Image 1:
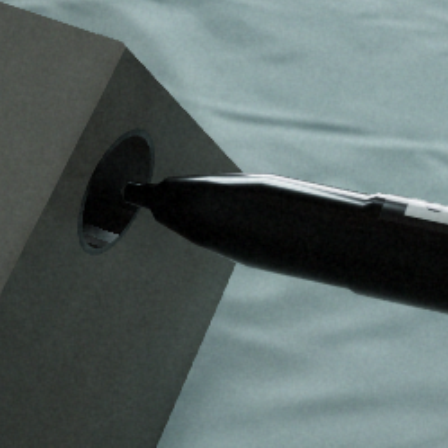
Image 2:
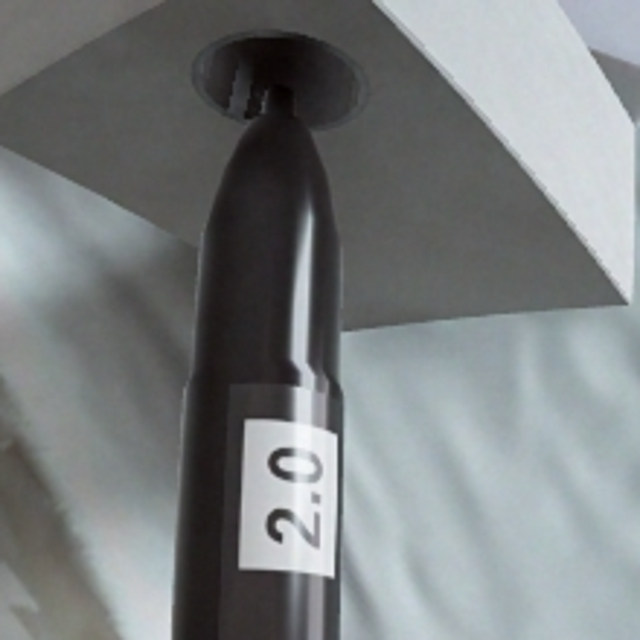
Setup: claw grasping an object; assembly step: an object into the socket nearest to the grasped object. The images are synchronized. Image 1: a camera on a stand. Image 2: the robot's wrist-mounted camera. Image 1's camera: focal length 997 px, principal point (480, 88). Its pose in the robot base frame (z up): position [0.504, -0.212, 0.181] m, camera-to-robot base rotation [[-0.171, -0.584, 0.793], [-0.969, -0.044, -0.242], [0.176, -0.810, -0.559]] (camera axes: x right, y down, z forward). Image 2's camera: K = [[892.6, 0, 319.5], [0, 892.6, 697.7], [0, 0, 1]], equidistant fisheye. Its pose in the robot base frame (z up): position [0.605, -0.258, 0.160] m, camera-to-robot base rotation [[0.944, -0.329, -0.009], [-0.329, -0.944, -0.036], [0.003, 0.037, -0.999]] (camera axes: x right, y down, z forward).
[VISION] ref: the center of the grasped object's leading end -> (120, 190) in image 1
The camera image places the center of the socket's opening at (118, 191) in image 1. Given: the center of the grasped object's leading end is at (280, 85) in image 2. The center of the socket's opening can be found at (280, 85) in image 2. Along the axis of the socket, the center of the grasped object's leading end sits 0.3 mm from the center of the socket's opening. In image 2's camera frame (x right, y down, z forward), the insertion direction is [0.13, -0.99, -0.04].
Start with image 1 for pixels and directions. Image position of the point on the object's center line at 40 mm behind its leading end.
(381, 246)
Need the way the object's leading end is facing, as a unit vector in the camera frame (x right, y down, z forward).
[-0.98, -0.19, 0.09]
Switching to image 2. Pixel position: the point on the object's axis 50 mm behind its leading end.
(259, 521)
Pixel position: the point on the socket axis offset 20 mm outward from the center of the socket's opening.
(251, 237)
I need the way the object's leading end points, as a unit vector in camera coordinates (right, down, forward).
[0.02, -1.00, 0.03]
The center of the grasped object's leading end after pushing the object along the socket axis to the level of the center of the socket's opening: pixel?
(280, 83)
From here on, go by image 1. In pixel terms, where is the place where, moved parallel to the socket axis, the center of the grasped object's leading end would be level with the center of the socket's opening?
(118, 189)
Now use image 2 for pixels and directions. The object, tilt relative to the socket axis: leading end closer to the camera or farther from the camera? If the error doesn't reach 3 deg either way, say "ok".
farther
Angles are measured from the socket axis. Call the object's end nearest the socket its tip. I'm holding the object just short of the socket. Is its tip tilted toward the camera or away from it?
Away from the camera.
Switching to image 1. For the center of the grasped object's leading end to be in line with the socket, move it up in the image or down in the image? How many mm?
down, 0.3 mm
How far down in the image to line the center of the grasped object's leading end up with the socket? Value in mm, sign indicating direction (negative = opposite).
0.3
